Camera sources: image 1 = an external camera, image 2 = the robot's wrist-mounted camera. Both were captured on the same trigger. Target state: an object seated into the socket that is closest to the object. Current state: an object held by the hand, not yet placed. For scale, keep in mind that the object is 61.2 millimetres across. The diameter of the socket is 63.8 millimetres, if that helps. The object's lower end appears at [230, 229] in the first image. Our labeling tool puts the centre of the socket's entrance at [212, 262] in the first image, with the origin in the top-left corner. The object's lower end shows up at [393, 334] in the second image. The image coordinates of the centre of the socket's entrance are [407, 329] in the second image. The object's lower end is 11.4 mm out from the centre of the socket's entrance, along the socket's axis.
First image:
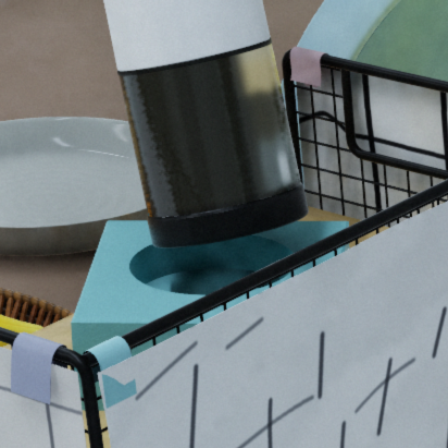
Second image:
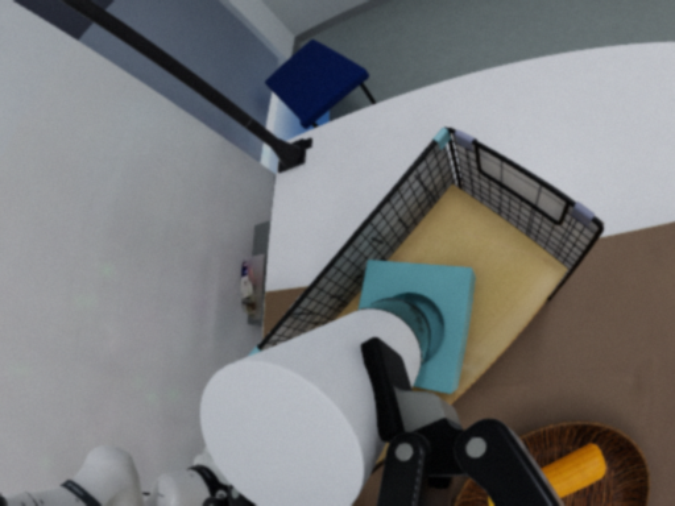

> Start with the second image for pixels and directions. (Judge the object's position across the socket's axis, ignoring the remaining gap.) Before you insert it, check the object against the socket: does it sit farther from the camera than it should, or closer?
Farther
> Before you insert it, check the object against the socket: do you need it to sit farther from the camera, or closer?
Closer
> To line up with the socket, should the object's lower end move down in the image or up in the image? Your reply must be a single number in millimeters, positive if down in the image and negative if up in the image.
-5.6
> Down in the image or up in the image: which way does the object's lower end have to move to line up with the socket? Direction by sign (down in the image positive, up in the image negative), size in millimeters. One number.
-5.6
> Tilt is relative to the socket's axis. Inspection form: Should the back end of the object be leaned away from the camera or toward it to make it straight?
The back end should be leaned 11° away from the camera.
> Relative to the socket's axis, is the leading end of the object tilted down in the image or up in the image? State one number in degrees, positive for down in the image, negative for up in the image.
-13
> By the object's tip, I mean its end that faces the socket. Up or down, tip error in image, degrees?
Up 13°
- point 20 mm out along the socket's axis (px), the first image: [210, 214]
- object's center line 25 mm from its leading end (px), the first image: [217, 166]
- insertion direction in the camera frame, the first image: [0.05, 0.93, 0.36]
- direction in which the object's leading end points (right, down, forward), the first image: [0.21, 0.97, 0.11]
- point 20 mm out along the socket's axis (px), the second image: [399, 328]
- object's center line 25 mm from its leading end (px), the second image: [387, 341]
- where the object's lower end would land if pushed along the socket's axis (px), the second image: [398, 335]
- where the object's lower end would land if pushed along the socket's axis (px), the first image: [231, 257]
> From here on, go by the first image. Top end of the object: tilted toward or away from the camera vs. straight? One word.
away
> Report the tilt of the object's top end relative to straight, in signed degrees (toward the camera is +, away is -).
-14°
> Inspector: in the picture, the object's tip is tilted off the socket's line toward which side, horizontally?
Right
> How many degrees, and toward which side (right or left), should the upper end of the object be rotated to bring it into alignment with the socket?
10° to the right
